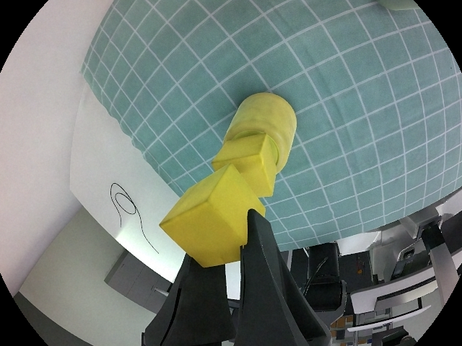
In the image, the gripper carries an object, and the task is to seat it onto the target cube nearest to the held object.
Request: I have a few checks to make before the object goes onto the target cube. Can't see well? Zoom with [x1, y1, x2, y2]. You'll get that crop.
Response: [180, 120, 330, 270]
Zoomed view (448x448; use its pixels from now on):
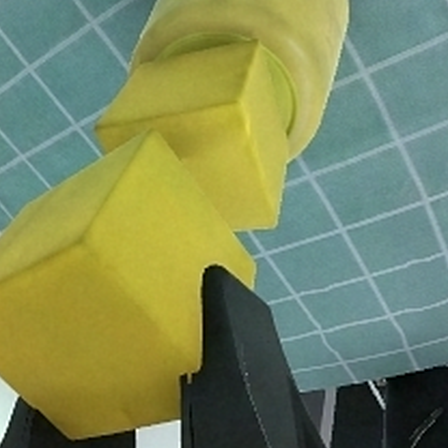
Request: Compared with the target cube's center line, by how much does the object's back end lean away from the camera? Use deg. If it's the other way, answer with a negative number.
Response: -9
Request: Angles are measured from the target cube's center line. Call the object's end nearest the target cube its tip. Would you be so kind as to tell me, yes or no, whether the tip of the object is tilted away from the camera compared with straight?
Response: Yes
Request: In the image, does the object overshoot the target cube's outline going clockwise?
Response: No.
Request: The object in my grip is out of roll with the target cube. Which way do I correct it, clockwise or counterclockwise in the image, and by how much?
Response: Clockwise, by 18°.
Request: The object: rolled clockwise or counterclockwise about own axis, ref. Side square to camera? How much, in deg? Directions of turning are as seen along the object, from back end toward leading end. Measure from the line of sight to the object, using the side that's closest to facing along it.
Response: clockwise, 32°
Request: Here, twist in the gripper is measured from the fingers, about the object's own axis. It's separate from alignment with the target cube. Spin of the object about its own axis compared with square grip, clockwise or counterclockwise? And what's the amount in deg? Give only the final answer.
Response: counterclockwise, 2°
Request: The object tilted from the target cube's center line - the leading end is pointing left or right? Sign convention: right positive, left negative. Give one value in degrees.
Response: 0
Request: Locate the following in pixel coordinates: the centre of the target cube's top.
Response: [185, 179]
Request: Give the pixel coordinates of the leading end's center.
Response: [137, 234]
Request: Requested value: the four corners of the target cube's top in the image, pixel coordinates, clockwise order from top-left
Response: [89, 127], [239, 100], [278, 229], [144, 240]
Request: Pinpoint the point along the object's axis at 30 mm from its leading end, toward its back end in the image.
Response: [85, 343]
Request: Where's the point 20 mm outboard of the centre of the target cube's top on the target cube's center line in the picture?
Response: [160, 240]
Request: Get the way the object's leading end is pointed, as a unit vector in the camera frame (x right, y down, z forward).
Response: [0.24, -0.44, 0.86]
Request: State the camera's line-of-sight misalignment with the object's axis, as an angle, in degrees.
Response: 39°
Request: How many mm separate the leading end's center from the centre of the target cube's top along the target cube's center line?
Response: 20.6 mm
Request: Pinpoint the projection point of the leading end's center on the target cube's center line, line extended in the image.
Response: [159, 242]
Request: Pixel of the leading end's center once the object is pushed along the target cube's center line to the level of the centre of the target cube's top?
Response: [165, 173]
